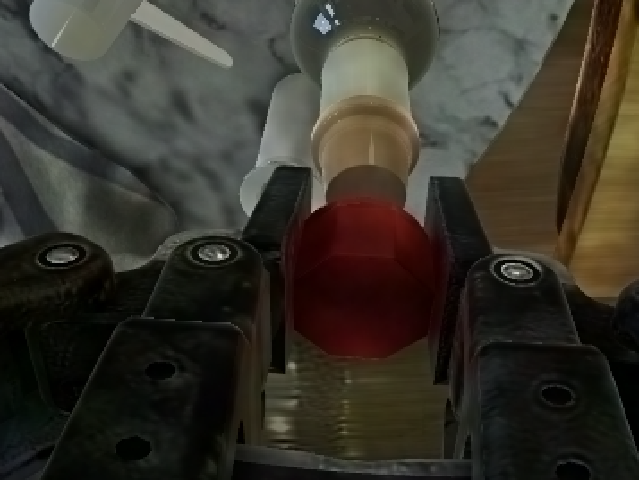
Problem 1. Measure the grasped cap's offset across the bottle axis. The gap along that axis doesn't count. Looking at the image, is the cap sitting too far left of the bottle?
Yes
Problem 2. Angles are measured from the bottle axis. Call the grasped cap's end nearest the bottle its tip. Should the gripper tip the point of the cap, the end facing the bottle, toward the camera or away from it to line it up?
Toward the camera
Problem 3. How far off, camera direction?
8.7 mm too close to the camera.
